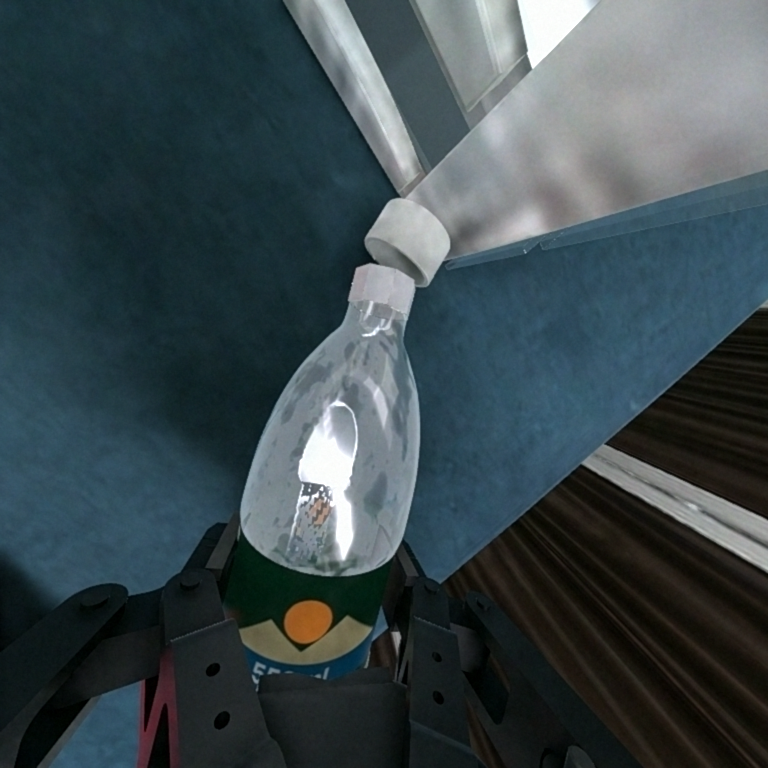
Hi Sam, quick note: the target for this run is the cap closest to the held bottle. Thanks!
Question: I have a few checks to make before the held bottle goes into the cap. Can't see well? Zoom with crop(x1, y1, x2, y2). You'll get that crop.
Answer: crop(180, 150, 530, 500)
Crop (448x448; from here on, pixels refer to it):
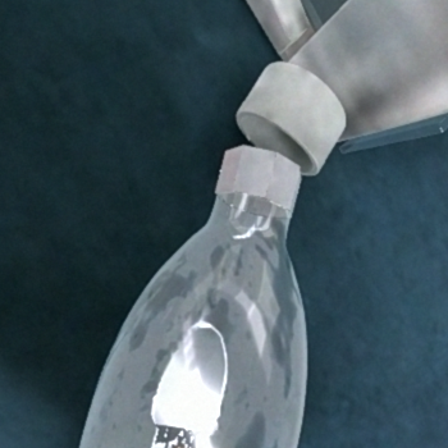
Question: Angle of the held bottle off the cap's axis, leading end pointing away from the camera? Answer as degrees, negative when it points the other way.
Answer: 6
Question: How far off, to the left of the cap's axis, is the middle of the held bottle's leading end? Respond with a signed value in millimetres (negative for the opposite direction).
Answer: 0.1
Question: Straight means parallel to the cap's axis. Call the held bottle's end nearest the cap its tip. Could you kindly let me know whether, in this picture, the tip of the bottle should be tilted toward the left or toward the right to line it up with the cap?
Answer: The tip should be tilted toward the right.
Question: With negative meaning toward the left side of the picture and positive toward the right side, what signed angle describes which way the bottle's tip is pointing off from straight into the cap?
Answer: -17°
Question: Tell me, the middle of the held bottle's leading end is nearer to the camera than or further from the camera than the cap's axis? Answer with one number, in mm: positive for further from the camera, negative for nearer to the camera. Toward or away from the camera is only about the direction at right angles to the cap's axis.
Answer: 0.2
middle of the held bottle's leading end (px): [264, 165]
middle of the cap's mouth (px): [277, 146]
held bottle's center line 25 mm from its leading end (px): [245, 238]
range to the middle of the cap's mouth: 12.3 cm
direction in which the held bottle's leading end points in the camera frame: [0.25, -0.97, -0.02]
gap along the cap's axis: 7.2 mm
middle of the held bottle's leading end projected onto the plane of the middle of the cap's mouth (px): [276, 146]
